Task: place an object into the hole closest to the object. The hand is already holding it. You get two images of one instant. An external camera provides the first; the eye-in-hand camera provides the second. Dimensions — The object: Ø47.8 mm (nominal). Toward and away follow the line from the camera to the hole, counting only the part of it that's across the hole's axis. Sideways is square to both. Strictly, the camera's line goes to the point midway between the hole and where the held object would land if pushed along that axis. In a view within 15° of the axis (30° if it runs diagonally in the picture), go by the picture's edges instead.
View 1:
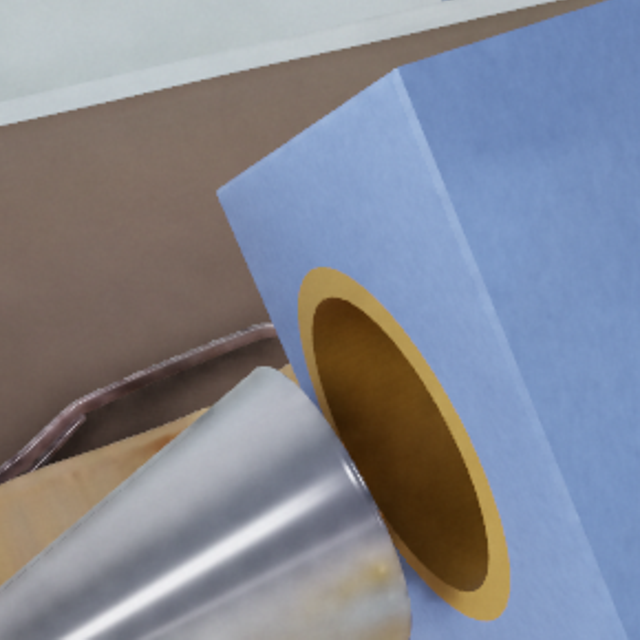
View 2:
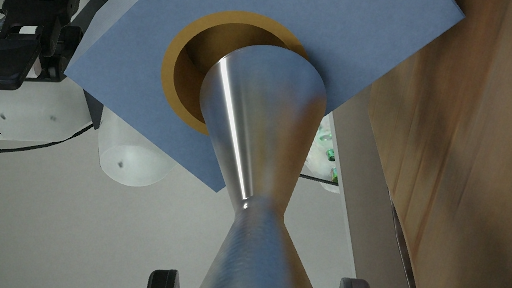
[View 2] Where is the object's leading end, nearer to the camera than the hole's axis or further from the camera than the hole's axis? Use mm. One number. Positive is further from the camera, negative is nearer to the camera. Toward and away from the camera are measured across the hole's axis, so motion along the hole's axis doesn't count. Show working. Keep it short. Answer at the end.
View 2: leading end at (262, 102), hole at (236, 81)
View 1: leading end at (325, 505), hole at (392, 445)
Let g be the gap along the axis, d the offset away from view 2's camera, and s the offset to the right in view 2
s ≈ 10.3 mm
In view 2 it looks 7.2 mm out along the axis: 0.51 g + 0.86 d - 0.04 s = 7.2
In view 1 it looks 13.1 mm out along the axis: 0.95 g + 0.16 d + 0.26 s = 13.1
Solving: g = 10.5 mm, d = 2.6 mm
Answer: 2.6
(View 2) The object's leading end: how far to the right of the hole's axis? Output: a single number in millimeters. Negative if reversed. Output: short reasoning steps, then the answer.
Leading end at (262, 102), hole at (236, 81)
Gap along the axis ≈ 10.6 mm
Pushed straight in, it lands at (262, 87)
Its miss has a component of 26.4 px to the right
Scale that way ≈ 2.56 px/mm
Offset = 26.4 / 2.56 = 10.3 mm
Answer: 10.3
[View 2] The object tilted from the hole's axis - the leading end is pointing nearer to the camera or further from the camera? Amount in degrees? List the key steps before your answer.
Leading end at (262, 102)
50 mm back along its center line: (260, 188)
If it were straight, that would be at (264, 190)
The difference has a component of 2.3 px nearer to the camera
At about 2.44 px/mm, that's 2.3 / 2.44 = 0.9 mm
Its tail end leans asin(0.9 / 50) = 1° that way, so its leading end points further from the camera
Answer: Further, 1°
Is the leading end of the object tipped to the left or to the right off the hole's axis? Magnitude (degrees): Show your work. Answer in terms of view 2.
Leading end at (262, 102)
50 mm back along its center line: (260, 188)
If it were straight, that would be at (264, 190)
The difference has a component of 4.2 px to the left
At about 3.25 px/mm, that's 4.2 / 3.25 = 1.3 mm
Its tail end leans asin(1.3 / 50) = 1° that way, so its leading end points to the right
Answer: Right, 1°
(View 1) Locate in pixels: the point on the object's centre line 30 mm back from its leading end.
(133, 617)
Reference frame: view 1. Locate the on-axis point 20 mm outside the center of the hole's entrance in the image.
(271, 513)
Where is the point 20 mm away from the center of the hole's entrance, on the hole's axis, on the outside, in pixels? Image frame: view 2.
(234, 109)
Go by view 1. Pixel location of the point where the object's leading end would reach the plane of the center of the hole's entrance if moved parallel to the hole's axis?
(384, 472)
